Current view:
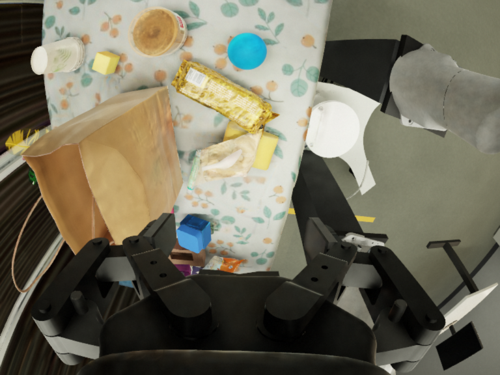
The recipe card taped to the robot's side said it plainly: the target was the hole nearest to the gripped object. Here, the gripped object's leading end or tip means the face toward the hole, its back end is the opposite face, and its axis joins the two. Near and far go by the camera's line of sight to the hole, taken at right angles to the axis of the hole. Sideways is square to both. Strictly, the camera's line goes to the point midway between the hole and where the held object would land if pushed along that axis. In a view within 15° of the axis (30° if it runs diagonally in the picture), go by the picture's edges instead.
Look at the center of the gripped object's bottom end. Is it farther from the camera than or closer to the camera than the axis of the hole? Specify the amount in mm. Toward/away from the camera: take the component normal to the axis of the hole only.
Hard to tell from this view: somewhere between 10 mm closer and 9 mm farther. I'd look again from closer, or from another side.
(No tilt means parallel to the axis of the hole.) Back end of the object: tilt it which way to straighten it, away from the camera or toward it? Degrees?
Toward the camera, 8°
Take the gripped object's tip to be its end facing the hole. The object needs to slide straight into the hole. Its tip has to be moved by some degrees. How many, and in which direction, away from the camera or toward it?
8 degrees, away from the camera.
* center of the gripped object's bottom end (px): (178, 266)
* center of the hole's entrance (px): (181, 256)
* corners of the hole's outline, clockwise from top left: (168, 251), (191, 253), (193, 260), (171, 258)
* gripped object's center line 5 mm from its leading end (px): (178, 268)
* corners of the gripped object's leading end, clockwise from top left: (165, 263), (189, 264), (191, 269), (168, 268)
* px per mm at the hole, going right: 0.4
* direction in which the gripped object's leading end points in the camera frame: [-0.06, -0.69, 0.72]
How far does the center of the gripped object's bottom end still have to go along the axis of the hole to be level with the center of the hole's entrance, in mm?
Hard to tell at this size: about 0 to 53 mm. A closer look would settle it.
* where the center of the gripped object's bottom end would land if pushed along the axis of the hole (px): (181, 256)
